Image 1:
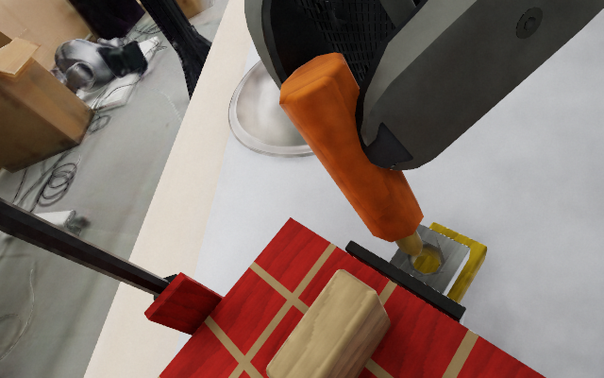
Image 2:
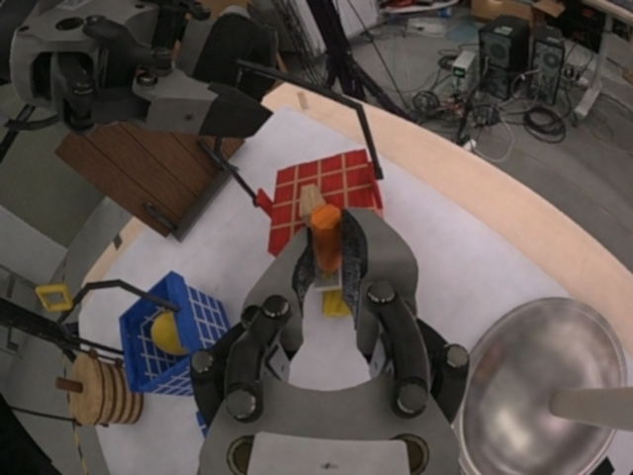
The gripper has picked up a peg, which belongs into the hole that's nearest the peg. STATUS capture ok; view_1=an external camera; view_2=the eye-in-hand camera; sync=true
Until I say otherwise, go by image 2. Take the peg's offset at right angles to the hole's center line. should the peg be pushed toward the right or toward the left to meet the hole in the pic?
toward the left
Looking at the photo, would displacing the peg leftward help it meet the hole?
Yes
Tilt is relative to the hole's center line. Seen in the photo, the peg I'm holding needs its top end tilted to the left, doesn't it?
Yes
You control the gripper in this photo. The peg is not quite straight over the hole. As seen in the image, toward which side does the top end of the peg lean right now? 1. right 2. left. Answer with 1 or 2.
1
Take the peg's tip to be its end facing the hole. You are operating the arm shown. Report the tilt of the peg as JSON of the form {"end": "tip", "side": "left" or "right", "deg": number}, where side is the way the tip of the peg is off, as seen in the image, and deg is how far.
{"end": "tip", "side": "left", "deg": 16}
